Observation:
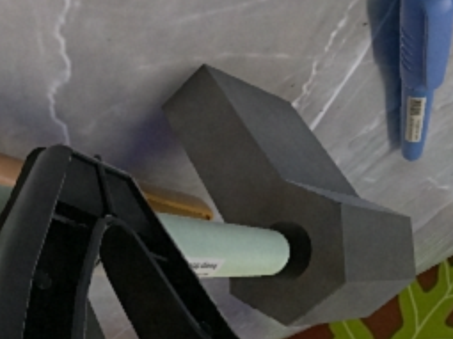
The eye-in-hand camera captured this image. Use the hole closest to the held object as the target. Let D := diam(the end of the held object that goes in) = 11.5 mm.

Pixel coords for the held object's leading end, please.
(273, 252)
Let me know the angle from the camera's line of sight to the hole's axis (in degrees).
29 degrees
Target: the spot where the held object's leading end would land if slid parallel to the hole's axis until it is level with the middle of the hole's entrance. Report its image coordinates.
(291, 254)
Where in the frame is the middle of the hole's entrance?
(283, 251)
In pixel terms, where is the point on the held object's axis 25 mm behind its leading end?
(201, 248)
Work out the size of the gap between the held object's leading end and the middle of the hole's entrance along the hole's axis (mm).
8 mm
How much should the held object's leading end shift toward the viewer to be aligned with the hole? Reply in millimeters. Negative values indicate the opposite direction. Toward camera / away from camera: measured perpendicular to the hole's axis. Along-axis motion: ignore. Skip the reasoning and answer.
-2
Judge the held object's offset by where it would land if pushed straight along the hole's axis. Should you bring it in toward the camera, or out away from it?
Out away from it
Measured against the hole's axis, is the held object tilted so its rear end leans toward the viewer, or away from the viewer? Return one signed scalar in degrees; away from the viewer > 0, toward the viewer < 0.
3
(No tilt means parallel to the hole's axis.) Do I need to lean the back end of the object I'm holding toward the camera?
Yes.
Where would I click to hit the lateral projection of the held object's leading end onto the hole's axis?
(265, 250)
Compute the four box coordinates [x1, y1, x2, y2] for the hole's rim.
[256, 220, 311, 282]
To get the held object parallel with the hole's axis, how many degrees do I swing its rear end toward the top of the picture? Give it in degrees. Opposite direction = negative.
1
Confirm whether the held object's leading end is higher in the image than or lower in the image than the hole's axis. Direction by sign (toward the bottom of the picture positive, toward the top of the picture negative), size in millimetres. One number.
0
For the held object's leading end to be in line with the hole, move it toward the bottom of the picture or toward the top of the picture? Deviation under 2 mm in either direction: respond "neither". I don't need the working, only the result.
neither
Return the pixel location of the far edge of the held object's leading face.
(255, 251)
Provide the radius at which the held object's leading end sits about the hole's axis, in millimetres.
2 mm
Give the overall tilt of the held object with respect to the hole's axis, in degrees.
3 degrees
